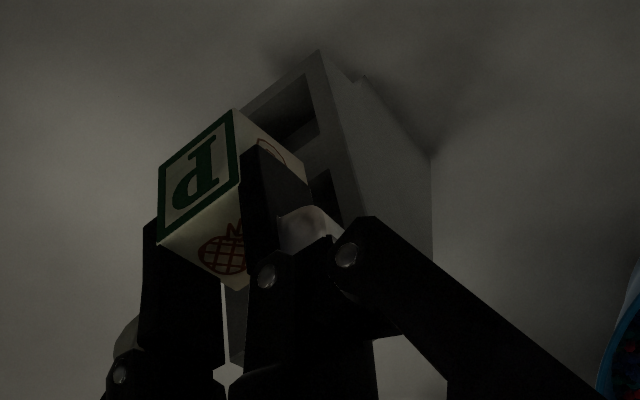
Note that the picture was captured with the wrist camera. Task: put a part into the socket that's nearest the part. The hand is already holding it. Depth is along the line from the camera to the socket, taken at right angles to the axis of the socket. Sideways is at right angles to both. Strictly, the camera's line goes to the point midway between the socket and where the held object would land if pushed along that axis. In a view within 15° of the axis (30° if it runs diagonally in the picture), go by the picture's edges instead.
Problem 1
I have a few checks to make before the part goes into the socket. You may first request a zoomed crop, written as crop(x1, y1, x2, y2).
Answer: crop(140, 40, 440, 340)
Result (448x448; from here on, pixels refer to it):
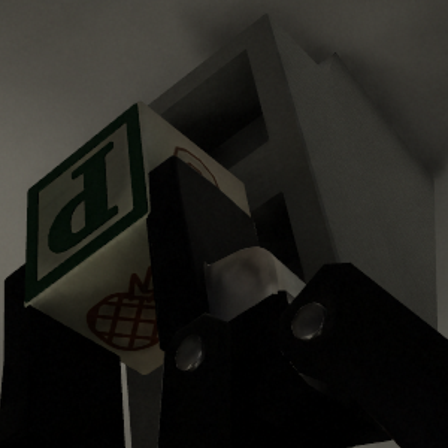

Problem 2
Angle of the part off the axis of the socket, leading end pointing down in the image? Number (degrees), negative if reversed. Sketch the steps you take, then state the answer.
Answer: Leading end at (197, 278)
20 mm back along its center line: (121, 226)
If it were straight, that would be at (123, 226)
The difference has a component of 1.2 px down in the image
At about 5.7 px/mm, that's 1.2 / 5.7 = 0.2 mm
Its rear end leans asin(0.2 / 20) = 1° that way, so its leading end points up in the image
Answer: -1

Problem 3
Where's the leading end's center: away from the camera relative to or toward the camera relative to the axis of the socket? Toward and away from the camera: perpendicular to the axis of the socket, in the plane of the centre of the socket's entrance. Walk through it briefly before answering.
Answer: Leading end at (197, 278), socket at (228, 296)
Gap along the axis ≈ 6.1 mm
Pushed straight in, it lands at (218, 292)
Its miss has a component of 10.6 px away from the camera
Scale that way ≈ 3.27 px/mm
Offset = 10.6 / 3.27 = 3.2 mm
Answer: away

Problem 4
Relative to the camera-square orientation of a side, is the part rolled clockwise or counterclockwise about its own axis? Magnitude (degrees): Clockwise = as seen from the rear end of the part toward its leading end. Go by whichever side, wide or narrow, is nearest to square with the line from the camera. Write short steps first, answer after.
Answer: Across its leading end, its midline runs from (141, 317) to (257, 236)
Square to the camera, that would run from (153, 343) to (241, 214)
So it's rolled about 33° clockwise
Answer: clockwise, 33°

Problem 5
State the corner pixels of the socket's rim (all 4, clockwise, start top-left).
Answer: (156, 277), (282, 190), (315, 320), (170, 410)

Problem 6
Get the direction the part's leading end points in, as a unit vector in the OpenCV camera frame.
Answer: [0.62, 0.48, 0.62]

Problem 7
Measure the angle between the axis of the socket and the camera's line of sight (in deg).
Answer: 51°

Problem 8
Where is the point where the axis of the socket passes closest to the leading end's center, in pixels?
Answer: (207, 282)
